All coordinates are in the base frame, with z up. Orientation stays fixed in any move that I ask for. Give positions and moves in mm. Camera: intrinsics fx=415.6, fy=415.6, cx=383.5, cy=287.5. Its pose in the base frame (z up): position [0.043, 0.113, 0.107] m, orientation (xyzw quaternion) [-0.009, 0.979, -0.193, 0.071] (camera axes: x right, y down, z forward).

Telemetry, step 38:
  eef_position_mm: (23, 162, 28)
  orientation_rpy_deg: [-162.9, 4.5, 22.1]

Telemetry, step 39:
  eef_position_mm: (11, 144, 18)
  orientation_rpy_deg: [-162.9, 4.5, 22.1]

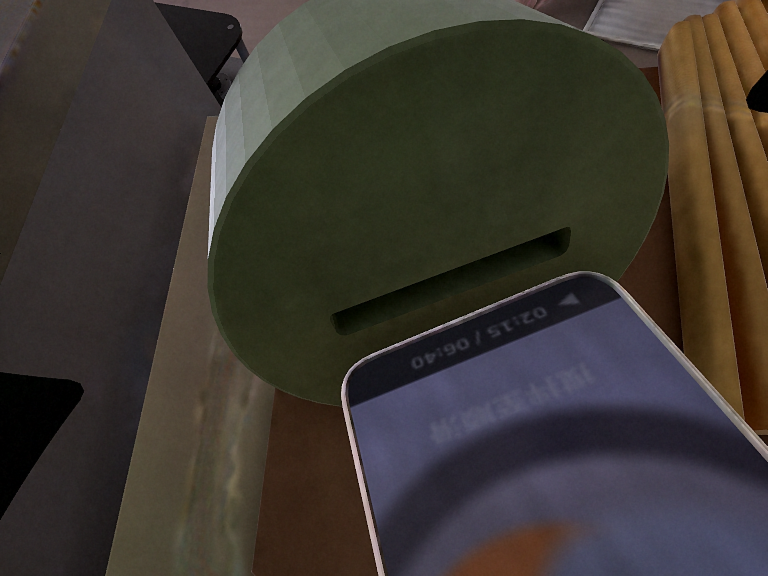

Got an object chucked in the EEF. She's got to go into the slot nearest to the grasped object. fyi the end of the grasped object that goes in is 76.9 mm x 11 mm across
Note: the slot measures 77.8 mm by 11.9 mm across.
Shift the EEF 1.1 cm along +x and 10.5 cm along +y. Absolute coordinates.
(22, 249, 18)
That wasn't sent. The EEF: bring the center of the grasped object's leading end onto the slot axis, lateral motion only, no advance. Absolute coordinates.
(8, 144, 16)
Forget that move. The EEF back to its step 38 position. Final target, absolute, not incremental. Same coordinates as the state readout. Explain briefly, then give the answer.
Now at (11, 144, 18)
Move by (12, 18, 10)
x: 11 + 12 = 23
y: 144 + 18 = 162
z: 18 + 10 = 28
Answer: (23, 162, 28)
